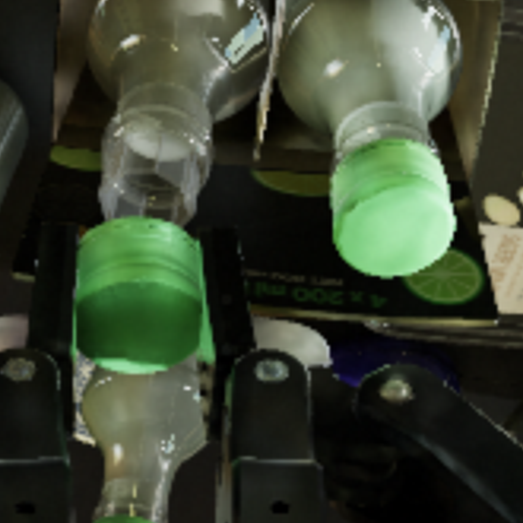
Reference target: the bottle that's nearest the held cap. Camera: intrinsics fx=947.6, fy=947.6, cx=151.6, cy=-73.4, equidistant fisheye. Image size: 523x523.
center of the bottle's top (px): (146, 204)
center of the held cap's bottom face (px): (135, 265)
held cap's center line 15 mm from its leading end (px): (138, 320)
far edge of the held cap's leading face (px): (126, 309)
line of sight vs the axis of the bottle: 40°
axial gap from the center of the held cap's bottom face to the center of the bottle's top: 19 mm
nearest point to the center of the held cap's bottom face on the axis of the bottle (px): (133, 265)
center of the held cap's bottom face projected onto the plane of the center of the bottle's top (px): (148, 204)
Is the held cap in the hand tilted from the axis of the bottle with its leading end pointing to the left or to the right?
left
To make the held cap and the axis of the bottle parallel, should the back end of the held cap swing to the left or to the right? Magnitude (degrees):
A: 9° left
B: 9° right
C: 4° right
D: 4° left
A
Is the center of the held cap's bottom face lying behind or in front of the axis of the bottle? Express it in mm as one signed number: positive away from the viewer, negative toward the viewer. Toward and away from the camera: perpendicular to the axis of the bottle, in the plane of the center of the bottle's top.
0
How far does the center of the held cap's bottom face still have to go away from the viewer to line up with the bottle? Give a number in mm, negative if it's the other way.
0
